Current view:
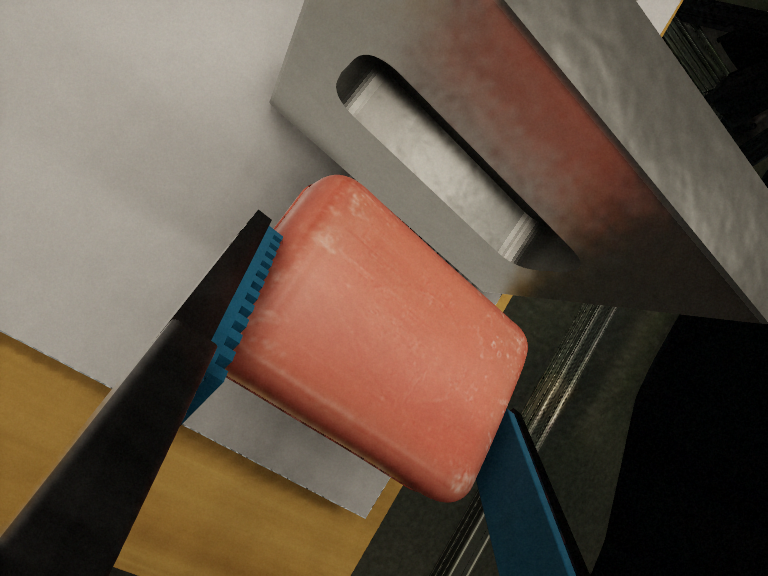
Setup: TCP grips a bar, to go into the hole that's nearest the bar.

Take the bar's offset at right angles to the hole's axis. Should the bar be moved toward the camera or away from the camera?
toward the camera

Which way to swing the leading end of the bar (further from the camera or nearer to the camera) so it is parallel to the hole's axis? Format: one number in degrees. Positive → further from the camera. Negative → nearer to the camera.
-12

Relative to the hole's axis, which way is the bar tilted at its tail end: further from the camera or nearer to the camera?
nearer

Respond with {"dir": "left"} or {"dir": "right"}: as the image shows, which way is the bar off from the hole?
{"dir": "right"}

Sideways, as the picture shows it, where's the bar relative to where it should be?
Too far right

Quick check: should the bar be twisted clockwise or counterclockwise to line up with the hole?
counterclockwise

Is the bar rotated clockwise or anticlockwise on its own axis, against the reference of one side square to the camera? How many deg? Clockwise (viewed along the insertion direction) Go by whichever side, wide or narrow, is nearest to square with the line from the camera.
26° clockwise
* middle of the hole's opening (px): [458, 181]
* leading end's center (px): [426, 262]
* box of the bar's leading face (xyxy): [325, 172, 520, 331]
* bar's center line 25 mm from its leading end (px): [385, 335]
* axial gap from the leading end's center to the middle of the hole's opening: 21.5 mm
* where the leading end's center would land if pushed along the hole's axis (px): [466, 204]
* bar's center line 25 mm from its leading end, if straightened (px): [376, 333]
